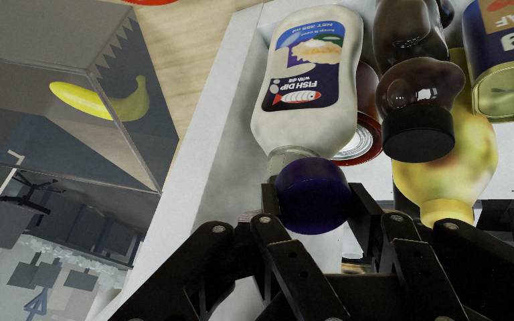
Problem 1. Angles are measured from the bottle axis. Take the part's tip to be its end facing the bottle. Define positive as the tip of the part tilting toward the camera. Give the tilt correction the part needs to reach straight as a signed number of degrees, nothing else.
24

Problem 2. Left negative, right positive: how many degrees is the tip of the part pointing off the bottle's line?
-12°

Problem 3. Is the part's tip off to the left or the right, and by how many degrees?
The left, 12°

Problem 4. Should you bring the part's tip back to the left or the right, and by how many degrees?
The right, 12°

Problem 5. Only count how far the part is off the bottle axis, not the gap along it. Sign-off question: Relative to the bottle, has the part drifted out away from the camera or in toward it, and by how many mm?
In toward the camera, 26.7 mm

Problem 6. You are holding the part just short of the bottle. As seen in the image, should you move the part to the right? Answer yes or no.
No

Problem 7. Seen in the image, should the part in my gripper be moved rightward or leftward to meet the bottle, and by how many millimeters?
Leftward, 10.3 mm
